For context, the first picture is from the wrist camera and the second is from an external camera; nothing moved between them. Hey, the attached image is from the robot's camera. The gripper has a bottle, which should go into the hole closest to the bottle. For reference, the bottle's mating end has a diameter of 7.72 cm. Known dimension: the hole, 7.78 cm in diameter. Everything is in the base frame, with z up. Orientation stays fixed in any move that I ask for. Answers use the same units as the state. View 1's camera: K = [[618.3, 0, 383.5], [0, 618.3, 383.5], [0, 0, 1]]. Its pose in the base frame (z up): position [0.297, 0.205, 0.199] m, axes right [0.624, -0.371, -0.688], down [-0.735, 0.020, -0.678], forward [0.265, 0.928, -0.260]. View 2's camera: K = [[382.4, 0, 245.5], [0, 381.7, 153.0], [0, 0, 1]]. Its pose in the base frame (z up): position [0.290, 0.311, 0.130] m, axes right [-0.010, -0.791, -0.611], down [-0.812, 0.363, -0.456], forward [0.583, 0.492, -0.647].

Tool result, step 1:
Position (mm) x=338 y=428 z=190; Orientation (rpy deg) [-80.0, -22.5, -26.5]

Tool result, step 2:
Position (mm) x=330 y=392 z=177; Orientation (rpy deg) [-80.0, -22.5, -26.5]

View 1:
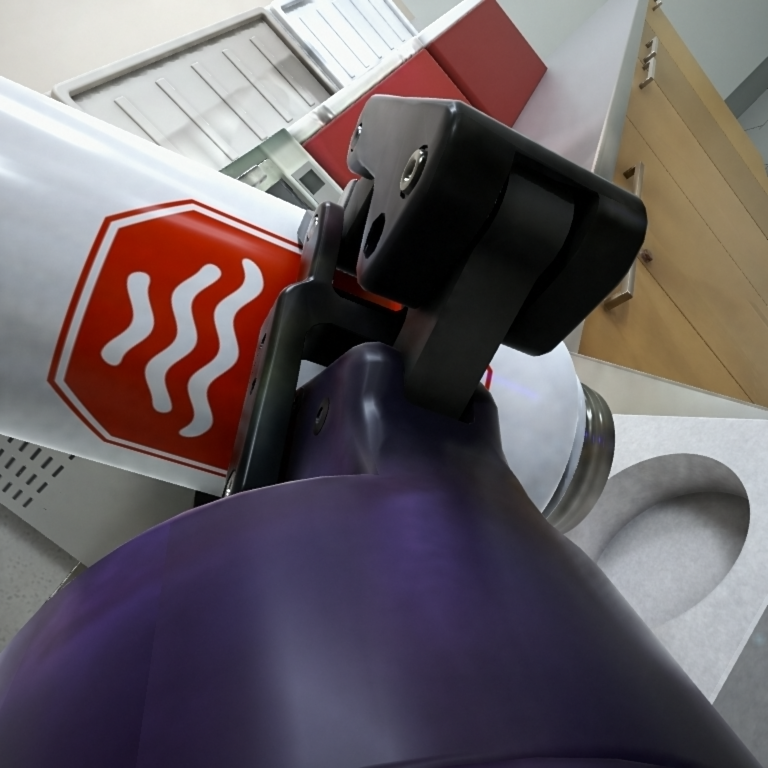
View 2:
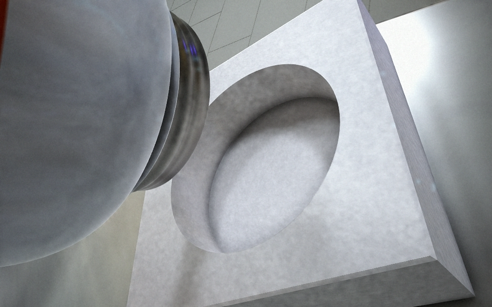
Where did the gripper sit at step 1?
x=338 y=428 z=190

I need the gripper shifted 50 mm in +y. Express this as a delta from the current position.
x=0 y=50 z=0
